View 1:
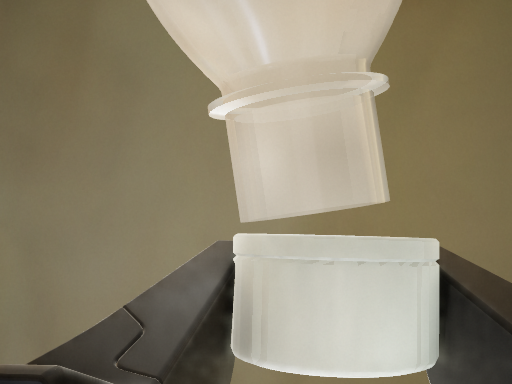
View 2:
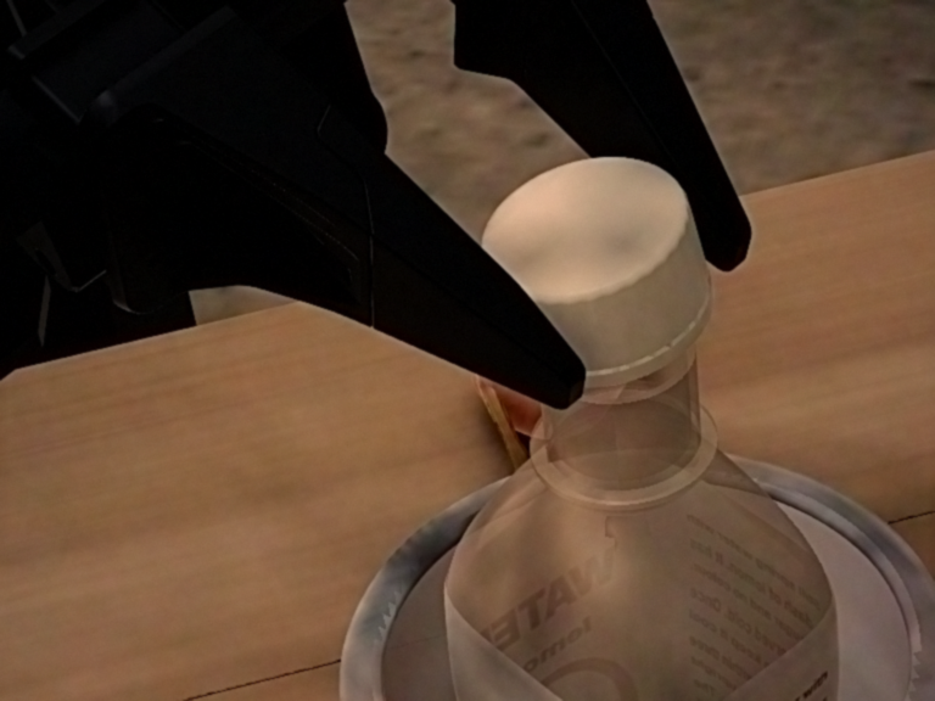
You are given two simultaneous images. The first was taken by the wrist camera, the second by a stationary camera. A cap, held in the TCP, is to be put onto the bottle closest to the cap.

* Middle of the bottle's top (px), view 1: (314, 211)
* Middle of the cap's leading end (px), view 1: (334, 236)
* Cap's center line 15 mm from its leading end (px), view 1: (332, 330)
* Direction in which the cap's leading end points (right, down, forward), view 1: [0.03, -1.00, 0.08]
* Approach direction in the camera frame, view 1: [-0.14, -0.99, 0.02]
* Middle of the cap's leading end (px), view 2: (612, 314)
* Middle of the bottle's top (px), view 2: (615, 351)
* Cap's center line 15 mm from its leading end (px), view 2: (588, 243)
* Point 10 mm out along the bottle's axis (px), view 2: (610, 300)
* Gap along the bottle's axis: 4 mm
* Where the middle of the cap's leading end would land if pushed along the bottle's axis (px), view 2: (614, 336)
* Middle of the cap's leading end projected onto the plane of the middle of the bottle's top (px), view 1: (330, 209)
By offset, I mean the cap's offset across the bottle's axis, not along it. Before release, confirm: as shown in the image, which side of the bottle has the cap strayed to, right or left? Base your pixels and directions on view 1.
Right
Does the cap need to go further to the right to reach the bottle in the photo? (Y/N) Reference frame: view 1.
N
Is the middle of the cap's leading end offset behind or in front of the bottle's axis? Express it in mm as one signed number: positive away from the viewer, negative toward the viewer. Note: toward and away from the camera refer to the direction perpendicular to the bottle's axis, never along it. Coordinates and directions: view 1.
-3
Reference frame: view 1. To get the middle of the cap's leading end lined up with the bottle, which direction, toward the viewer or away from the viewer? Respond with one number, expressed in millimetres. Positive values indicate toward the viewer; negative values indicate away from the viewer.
-3
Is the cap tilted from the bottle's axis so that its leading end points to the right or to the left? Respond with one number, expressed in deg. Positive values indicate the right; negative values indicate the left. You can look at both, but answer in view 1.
+9
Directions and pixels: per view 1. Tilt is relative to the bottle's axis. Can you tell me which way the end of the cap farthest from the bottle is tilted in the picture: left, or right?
Left
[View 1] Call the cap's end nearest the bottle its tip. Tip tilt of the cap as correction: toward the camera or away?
As correction, the tip should be tilted 4° toward the camera.
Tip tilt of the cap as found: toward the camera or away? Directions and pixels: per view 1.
As found, the tip is tilted 4° away from the camera.
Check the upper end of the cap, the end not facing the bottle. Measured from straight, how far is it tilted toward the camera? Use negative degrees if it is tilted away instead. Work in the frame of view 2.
3°
